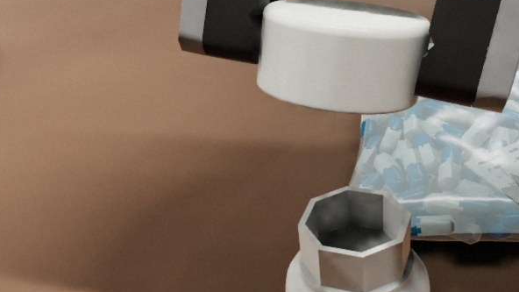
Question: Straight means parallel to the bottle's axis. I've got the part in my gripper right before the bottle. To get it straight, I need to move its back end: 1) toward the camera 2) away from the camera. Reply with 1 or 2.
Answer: 1
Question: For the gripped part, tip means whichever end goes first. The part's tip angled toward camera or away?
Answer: toward
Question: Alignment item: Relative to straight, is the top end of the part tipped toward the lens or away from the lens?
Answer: The top end is tipped 13° away from the lens.
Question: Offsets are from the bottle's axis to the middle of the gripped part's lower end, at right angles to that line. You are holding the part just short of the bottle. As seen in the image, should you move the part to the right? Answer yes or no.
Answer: Yes
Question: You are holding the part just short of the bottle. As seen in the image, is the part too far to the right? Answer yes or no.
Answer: No
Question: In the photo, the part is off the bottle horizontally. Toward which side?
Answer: The left side
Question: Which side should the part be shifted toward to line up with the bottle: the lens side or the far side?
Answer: the far side
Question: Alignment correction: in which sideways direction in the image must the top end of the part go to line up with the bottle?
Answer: Left
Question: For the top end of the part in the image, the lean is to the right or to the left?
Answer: right
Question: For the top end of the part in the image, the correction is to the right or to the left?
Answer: left
